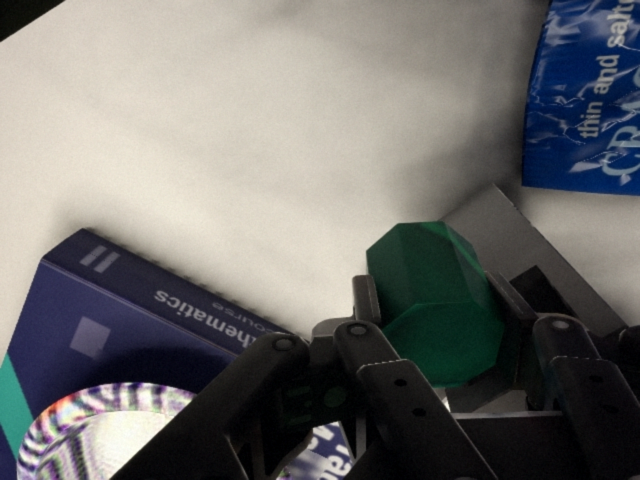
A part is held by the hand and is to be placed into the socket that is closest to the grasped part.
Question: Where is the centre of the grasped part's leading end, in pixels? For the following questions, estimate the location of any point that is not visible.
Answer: (464, 328)

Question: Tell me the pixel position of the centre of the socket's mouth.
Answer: (505, 320)

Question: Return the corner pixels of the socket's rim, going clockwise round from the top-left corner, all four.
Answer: (446, 319), (536, 264), (583, 322), (469, 387)

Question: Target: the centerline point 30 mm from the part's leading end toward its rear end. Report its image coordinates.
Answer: (402, 284)

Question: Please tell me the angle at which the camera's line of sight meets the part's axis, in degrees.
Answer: 49°

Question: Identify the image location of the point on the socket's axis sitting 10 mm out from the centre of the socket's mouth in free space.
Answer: (489, 300)

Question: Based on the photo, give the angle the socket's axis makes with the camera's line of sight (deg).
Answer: 56°

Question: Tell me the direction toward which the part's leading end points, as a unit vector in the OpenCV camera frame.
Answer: [0.76, 0.53, 0.38]

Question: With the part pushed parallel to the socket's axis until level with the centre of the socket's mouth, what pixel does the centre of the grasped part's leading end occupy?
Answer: (479, 347)

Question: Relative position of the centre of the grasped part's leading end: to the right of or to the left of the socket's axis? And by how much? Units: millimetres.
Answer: left, 12.7 mm

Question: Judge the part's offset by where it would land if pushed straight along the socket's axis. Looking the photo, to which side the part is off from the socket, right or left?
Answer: Left

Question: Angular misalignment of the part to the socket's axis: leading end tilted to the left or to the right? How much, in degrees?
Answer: right, 12°

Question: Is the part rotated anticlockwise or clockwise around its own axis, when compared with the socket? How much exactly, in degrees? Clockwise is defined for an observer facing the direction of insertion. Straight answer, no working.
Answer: clockwise, 7°

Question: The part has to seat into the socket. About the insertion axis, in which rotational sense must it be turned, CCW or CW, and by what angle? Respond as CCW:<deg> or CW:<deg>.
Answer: CCW:7

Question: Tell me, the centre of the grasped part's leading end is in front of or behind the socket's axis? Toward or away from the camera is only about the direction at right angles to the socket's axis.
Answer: in front

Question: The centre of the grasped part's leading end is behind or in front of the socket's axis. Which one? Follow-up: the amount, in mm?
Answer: in front, 4.0 mm

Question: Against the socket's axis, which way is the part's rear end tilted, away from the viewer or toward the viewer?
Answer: toward

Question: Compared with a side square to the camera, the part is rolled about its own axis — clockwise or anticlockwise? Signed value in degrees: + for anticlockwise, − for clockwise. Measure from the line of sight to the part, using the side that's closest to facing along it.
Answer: -27

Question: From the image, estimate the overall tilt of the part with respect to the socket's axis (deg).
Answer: 16°
